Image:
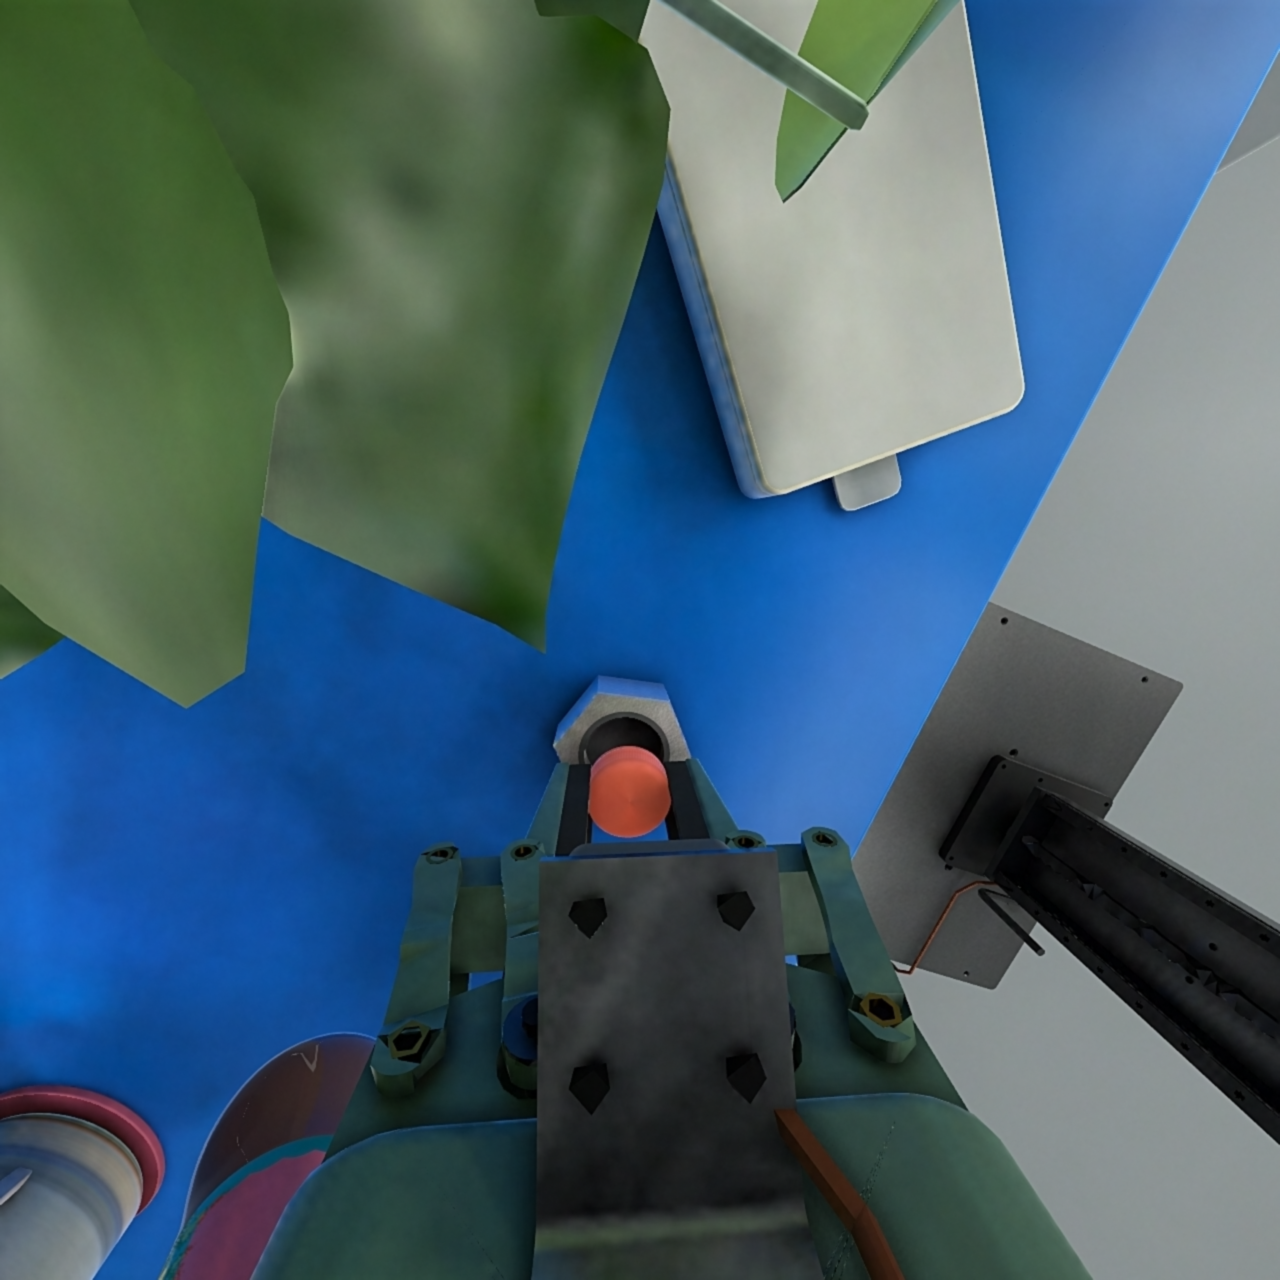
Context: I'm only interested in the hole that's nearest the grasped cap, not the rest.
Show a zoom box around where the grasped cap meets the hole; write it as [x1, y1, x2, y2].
[560, 690, 720, 850]
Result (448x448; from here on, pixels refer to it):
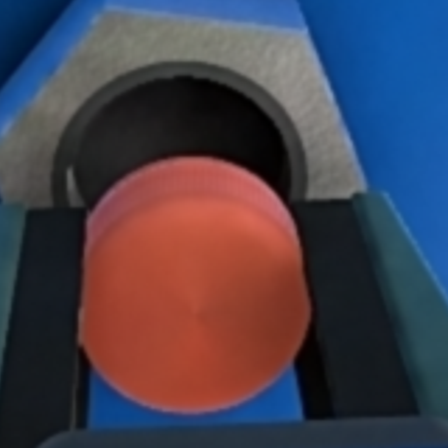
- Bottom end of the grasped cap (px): [188, 253]
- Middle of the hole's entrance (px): [180, 181]
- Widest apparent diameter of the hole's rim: 224 px
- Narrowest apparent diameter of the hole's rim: 205 px
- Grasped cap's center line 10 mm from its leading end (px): [192, 293]
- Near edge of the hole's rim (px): [171, 76]
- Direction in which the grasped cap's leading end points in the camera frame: [-0.08, -0.20, 0.98]
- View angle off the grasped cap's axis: 27.3 degrees
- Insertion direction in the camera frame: [-0.06, -0.22, 0.97]
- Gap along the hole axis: 11.3 mm
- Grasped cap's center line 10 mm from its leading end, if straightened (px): [191, 294]
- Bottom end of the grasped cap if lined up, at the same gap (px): [183, 221]
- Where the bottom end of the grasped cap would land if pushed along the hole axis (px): [184, 212]
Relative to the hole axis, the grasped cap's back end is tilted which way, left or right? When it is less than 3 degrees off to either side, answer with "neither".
neither
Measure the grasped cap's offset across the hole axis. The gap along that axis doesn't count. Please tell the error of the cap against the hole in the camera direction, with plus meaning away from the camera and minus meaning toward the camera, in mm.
+4.5 mm
